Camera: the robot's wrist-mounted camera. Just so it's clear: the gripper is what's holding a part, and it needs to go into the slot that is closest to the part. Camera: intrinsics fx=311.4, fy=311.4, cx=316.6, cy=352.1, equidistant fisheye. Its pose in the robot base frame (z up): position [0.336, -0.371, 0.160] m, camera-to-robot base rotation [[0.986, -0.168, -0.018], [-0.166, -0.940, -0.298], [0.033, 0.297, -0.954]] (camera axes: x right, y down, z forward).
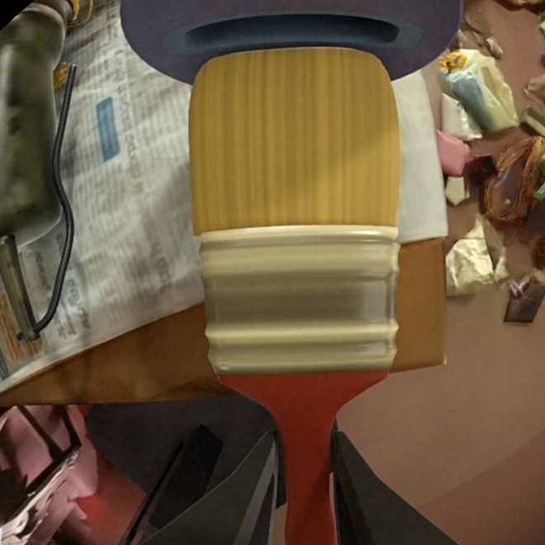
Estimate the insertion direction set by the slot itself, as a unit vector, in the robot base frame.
[0.15, 0.99, 0.00]
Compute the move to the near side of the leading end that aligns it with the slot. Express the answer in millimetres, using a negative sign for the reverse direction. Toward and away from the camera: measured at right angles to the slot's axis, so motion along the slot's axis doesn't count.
8.9
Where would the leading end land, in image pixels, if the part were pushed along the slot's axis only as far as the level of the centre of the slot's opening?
(291, 45)
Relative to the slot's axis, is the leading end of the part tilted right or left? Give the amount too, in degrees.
0°
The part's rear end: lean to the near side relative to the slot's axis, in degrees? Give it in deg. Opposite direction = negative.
-1
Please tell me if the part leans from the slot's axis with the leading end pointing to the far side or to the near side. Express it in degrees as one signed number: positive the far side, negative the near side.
-1
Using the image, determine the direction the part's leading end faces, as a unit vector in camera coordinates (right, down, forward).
[-0.02, -0.95, -0.32]
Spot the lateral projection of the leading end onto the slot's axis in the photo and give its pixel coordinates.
(290, 31)
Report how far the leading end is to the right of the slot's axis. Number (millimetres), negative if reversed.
0.3
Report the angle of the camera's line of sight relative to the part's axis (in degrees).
52°
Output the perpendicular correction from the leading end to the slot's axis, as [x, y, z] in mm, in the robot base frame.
[0.1, 0.0, 8.9]
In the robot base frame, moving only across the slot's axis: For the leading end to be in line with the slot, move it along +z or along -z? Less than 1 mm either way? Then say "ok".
+z
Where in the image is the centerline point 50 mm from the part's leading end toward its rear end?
(292, 193)
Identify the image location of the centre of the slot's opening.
(290, 28)
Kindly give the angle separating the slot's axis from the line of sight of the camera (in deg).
48°
